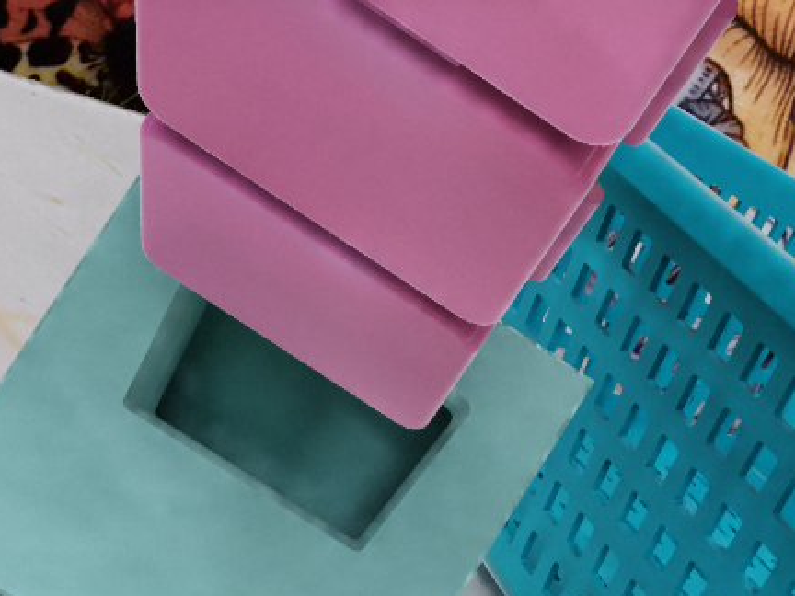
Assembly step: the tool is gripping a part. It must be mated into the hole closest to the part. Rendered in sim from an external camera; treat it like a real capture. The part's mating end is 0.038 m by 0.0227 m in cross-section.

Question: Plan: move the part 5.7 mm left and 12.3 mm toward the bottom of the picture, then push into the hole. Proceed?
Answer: No. Swing the part's back end 8.0° left and 14.7° toward the bottom of the picture, pivoting on its leading end. Then make that move, and slide it straight in.
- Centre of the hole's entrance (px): [291, 397]
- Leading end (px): [338, 265]
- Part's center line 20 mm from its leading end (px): [369, 175]
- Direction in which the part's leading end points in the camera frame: [-0.25, 0.27, 0.93]
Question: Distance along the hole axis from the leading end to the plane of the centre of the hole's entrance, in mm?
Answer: Can't tell exactly when looking along the axis: about 16 to 33 mm. A look from the side would help.
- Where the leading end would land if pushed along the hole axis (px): [338, 297]
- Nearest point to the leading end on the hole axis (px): [282, 384]
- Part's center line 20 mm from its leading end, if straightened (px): [337, 229]
